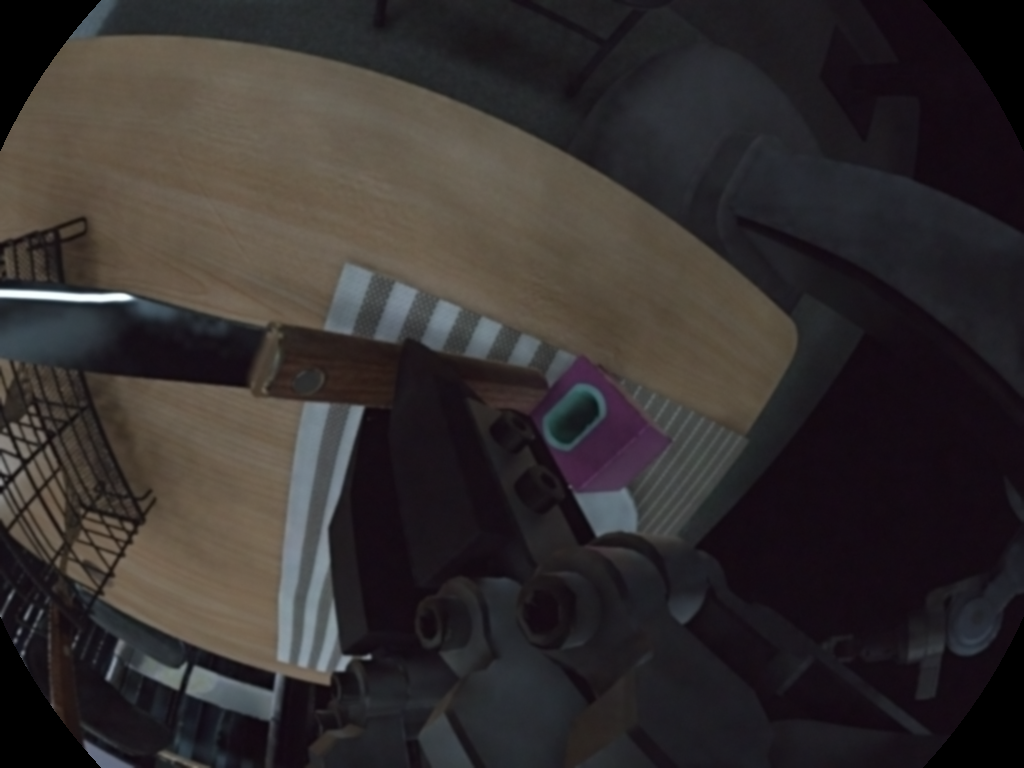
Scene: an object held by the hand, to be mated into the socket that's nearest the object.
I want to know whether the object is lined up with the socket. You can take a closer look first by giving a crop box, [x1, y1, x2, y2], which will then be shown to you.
[450, 310, 640, 500]
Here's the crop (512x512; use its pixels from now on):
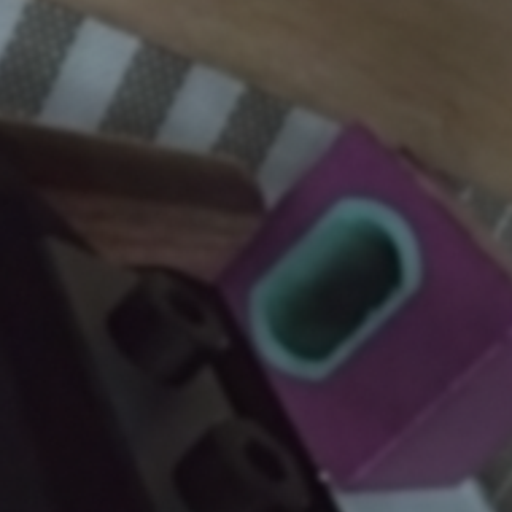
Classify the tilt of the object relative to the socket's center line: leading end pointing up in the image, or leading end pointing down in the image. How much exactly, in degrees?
Up, 8°
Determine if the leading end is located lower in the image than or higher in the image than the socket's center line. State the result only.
Higher
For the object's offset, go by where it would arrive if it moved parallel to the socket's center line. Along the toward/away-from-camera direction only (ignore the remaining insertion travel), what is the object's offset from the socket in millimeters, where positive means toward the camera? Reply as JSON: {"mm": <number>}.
{"mm": -18.8}
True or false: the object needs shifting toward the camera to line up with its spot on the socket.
True
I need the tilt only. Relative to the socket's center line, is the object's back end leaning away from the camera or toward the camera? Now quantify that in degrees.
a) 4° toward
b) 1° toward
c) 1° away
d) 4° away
a
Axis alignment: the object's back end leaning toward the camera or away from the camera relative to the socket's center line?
Toward
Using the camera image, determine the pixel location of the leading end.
(214, 223)
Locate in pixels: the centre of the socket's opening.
(332, 288)
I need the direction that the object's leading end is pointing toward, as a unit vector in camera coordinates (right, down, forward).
[0.52, 0.08, 0.85]
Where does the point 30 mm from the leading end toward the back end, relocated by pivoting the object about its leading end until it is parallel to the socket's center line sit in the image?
(85, 165)
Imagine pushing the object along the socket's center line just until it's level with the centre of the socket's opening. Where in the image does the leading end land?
(223, 228)
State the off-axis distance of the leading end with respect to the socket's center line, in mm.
18.8 mm
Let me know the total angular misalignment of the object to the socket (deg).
9°
